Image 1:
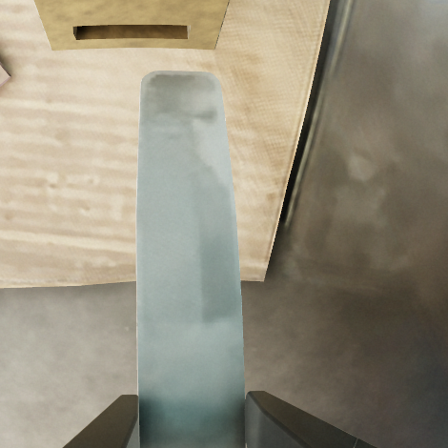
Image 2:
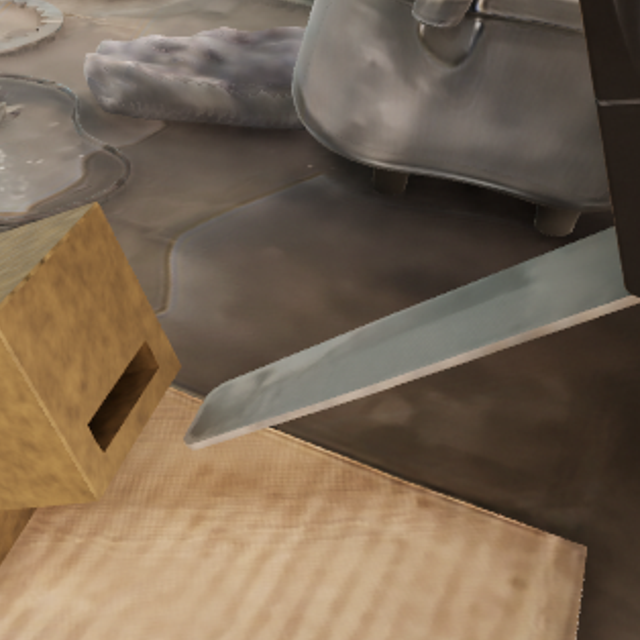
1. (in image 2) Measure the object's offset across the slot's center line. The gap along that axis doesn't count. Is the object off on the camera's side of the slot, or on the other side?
the other side
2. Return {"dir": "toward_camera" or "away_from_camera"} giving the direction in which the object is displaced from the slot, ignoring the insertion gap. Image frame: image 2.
{"dir": "away_from_camera"}
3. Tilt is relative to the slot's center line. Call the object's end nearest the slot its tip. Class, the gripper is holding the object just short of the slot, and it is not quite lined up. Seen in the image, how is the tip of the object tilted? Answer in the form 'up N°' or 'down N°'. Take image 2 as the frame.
down 10°
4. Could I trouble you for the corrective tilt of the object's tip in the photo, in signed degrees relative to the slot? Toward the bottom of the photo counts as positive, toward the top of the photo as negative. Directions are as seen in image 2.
-10°
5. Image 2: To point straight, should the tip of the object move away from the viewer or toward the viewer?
toward
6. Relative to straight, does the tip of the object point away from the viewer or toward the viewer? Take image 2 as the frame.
away
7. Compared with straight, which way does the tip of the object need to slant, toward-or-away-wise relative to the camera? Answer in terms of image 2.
Toward the camera
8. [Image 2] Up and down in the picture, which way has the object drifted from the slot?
Down
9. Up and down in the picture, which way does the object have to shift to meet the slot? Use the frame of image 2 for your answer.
Up
